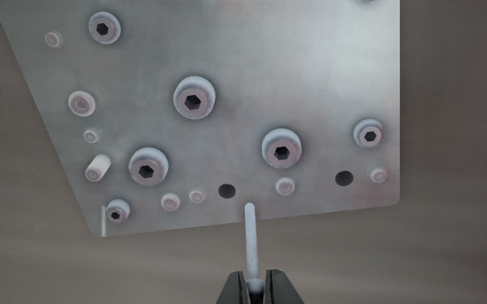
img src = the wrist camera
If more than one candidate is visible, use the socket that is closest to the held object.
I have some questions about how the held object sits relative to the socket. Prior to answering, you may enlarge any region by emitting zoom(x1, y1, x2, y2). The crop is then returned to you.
zoom(200, 150, 320, 270)
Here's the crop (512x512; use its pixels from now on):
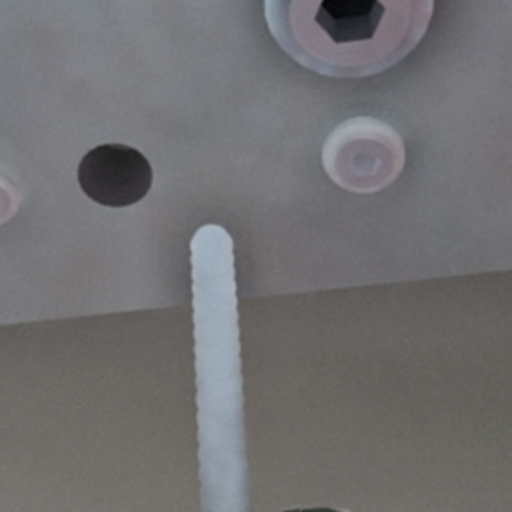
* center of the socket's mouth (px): (115,175)
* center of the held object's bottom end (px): (211,239)
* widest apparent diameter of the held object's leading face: 43 px
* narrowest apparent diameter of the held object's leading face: 35 px
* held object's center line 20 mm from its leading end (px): (220,404)
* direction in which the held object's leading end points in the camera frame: [-0.02, -0.44, 0.90]
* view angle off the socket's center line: 33 degrees
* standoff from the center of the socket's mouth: 8.4 mm
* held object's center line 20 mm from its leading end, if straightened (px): (204,409)
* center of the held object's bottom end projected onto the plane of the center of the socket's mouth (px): (213,180)

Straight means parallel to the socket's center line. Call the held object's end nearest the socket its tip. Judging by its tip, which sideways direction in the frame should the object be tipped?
Right

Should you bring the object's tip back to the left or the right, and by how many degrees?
The right, 3°

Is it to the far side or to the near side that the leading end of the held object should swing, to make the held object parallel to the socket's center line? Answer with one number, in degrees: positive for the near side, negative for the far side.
1
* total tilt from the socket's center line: 3 degrees
